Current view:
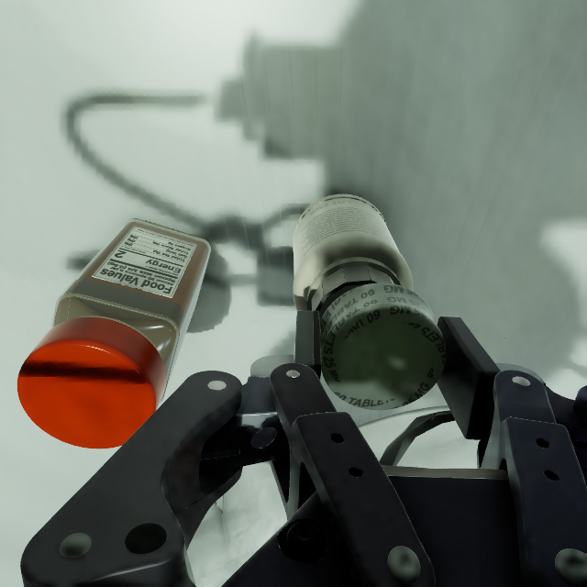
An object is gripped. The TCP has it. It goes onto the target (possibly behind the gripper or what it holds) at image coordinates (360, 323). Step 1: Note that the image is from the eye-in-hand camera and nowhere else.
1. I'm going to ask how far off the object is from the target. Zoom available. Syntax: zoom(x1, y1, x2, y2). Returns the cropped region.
zoom(260, 200, 500, 440)
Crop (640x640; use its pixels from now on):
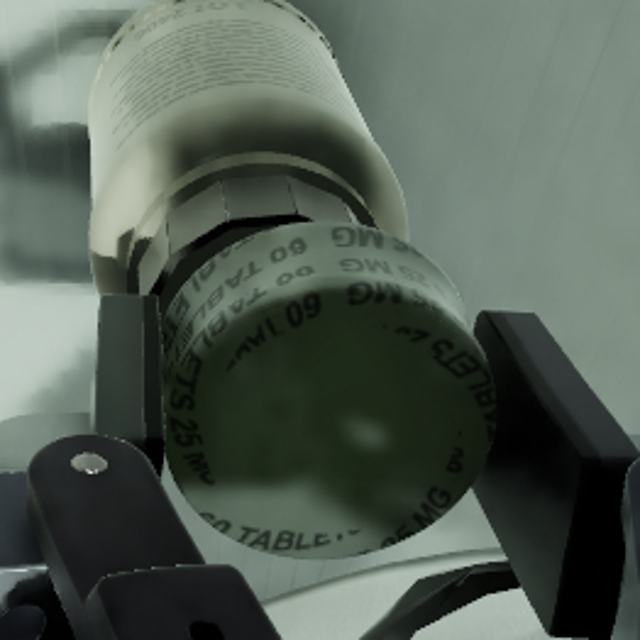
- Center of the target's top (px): [267, 327]
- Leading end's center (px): [311, 362]
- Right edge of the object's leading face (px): [469, 325]
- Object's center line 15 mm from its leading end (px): [330, 432]
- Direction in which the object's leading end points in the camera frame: [0.00, -0.46, 0.89]

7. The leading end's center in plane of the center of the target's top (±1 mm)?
No
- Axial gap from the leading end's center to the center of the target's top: 10 mm
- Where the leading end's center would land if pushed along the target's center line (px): [300, 321]

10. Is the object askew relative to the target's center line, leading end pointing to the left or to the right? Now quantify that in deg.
Right, 0.6°

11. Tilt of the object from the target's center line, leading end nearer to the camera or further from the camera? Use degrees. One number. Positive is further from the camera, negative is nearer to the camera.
-0.2
